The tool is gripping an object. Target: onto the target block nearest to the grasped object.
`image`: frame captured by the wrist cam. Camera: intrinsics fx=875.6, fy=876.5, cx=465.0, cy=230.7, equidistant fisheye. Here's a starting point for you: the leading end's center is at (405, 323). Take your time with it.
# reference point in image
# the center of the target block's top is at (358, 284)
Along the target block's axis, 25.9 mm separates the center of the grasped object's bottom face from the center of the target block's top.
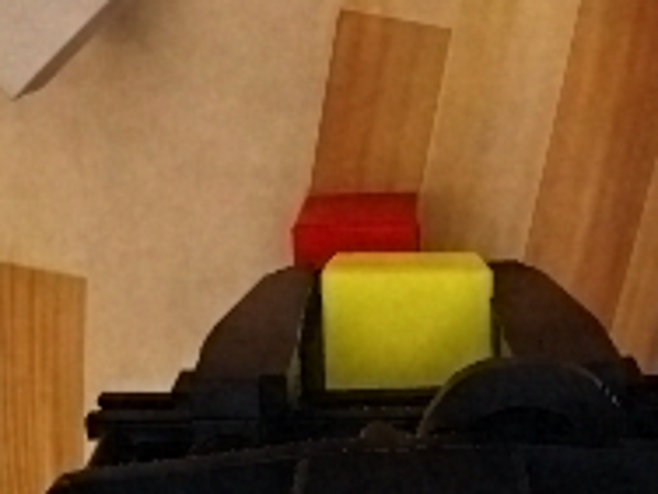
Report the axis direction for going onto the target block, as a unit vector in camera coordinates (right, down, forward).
[-0.08, -0.31, 0.95]

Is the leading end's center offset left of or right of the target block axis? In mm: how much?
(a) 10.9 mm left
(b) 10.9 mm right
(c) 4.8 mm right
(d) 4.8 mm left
b

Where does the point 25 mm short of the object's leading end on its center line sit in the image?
(407, 347)

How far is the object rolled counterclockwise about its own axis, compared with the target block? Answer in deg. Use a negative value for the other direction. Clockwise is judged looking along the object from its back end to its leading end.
-2

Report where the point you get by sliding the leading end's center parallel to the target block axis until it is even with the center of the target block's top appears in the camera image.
(404, 278)

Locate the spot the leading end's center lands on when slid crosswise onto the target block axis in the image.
(353, 329)

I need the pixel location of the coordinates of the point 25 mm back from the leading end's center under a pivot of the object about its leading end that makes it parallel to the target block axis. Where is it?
(407, 379)

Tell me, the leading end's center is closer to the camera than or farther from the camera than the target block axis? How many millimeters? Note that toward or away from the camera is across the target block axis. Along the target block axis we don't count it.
closer, 1.9 mm

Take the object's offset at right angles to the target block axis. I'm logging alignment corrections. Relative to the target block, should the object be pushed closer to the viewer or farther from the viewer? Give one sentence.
It should be pushed farther from the viewer.

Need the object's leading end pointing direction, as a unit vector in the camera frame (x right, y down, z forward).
[-0.08, -0.07, 0.99]

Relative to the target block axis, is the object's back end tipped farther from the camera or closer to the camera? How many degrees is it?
closer, 14°

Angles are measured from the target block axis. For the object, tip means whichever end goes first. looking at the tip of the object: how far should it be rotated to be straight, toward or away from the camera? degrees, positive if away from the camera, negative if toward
-14°
